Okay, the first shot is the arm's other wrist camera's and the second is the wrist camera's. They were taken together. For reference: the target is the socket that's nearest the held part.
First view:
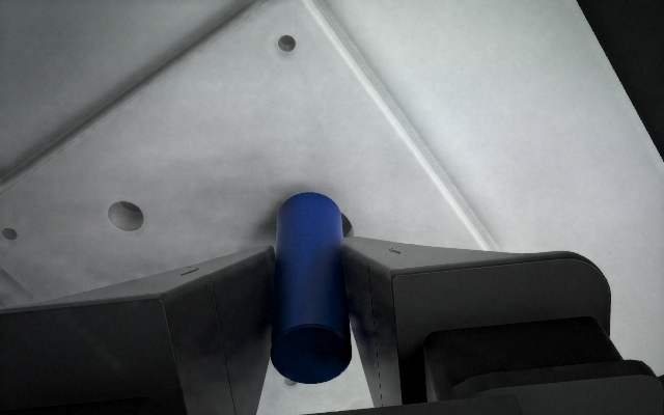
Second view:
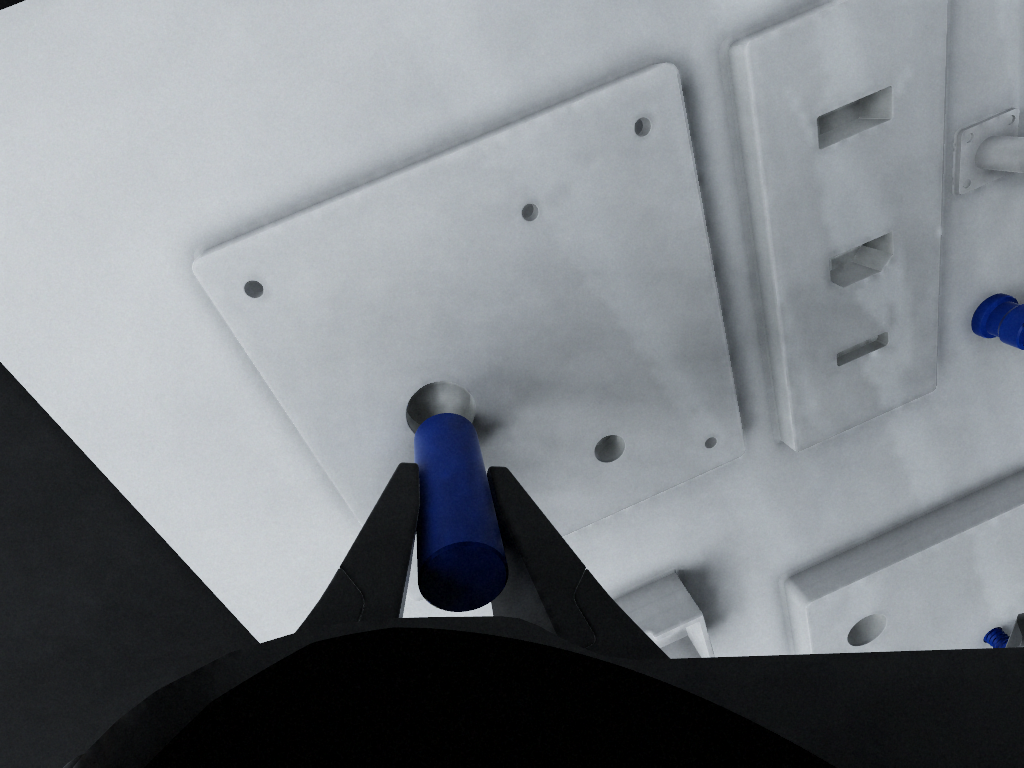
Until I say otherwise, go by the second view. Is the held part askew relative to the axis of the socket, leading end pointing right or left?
right

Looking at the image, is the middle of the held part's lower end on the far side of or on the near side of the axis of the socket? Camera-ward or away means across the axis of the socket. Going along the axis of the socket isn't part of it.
far side

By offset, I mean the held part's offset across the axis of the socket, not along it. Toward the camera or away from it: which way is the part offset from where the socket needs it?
Away

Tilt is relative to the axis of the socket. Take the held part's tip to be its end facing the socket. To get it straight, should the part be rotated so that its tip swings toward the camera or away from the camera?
Toward the camera

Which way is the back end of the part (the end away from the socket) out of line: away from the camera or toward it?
Toward it
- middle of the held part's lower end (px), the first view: [309, 218]
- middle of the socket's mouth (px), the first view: [319, 234]
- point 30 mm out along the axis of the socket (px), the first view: [313, 310]
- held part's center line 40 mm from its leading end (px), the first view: [310, 325]
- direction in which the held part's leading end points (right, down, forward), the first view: [-0.03, -0.54, 0.84]
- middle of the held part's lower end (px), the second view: [446, 440]
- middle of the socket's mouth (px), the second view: [441, 412]
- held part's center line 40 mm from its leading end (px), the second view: [459, 545]
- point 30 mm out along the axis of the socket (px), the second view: [458, 482]
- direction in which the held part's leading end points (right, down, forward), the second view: [-0.17, -0.41, 0.90]
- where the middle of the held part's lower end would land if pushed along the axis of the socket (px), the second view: [444, 435]
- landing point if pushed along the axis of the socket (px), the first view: [309, 213]
